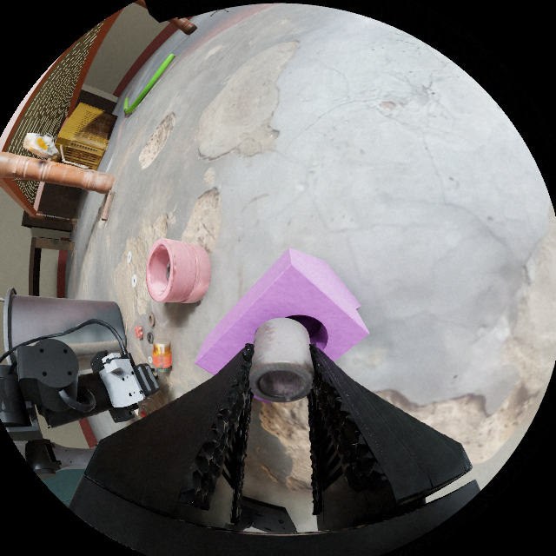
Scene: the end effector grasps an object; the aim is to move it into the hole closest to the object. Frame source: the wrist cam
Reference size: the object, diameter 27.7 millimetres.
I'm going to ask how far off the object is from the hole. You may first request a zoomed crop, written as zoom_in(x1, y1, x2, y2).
zoom_in(180, 240, 360, 420)
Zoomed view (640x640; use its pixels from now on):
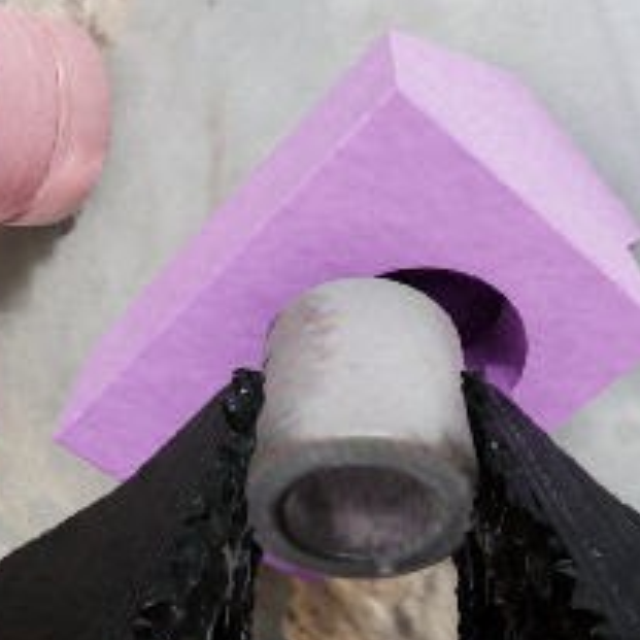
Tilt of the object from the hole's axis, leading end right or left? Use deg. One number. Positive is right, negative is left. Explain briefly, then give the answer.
Leading end at (362, 355)
20 mm back along its center line: (362, 458)
If it were straight, that would be at (362, 457)
The difference has a component of 0.8 px left
At about 8.32 px/mm, that's 0.8 / 8.32 = 0.1 mm
Its tail end leans asin(0.1 / 20) = 0° that way
So: 0
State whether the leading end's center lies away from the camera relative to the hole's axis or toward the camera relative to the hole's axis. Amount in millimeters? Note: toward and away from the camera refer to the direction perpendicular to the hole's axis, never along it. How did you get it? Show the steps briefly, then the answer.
Leading end at (362, 355), hole at (418, 360)
Gap along the axis ≈ 1.1 mm
Pushed straight in, it lands at (362, 350)
Its miss has a component of 13.2 px toward the camera
Scale that way ≈ 5.36 px/mm
Offset = 13.2 / 5.36 = 2.5 mm
So: toward, 2.5 mm
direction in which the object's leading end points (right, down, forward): [0.01, -0.40, 0.92]
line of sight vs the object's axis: 40°
